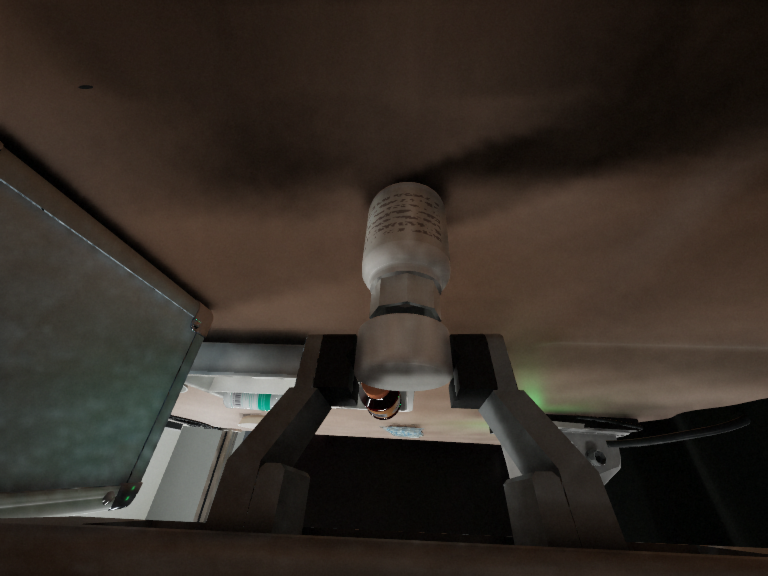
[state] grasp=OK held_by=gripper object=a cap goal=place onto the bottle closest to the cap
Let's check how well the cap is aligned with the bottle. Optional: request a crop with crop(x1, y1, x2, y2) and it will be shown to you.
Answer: crop(320, 250, 470, 400)
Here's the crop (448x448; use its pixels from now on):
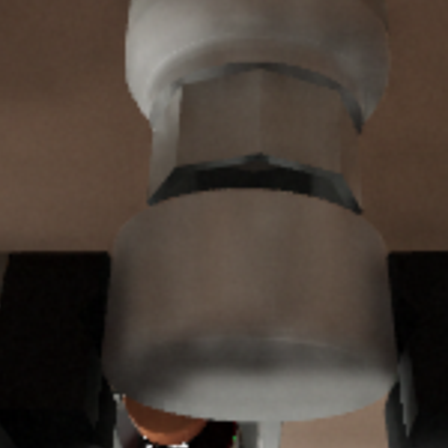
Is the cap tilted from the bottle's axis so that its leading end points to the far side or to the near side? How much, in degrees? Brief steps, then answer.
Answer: If it were straight, the cap would be seen about 67° from end-on
It's seen about 65° from end-on
Its rear end leans 67 - 65 = 2° to the near side, so its leading end points to the far side
So: Far side, 2 degrees
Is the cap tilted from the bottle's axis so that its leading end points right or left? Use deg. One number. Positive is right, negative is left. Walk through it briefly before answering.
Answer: Leading end at [248, 254]
10 mm back along its center line: [247, 343]
If it were straight, that would be at [246, 344]
The difference has a component of 1.1 px right
At about 9.75 px/mm, that's 1.1 / 9.75 = 0.1 mm
Its rear end leans asin(0.1 / 10) = 1° that way, so its leading end points left
So: -1
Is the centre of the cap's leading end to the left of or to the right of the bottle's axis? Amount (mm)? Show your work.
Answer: Leading end at [248, 254], bottle at [253, 207]
Gap along the axis ≈ 5.6 mm
Pushed straight on, it lands at [249, 208]
Its miss has a component of 4.7 px left
Scale that way ≈ 8.85 px/mm
Offset = 4.7 / 8.85 = 0.5 mm
So: Left, 0.5 mm
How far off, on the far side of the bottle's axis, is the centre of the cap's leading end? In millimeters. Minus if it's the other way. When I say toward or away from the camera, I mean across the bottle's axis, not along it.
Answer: +0.3
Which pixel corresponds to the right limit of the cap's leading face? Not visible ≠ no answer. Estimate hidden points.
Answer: [384, 257]
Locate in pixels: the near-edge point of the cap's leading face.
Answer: [249, 186]
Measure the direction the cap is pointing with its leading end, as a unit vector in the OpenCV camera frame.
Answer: [0.05, -0.82, 0.57]
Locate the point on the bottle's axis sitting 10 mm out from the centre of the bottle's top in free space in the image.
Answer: [252, 292]
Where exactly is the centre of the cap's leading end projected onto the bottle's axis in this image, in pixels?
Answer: [253, 253]
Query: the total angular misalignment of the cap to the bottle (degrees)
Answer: 2 degrees
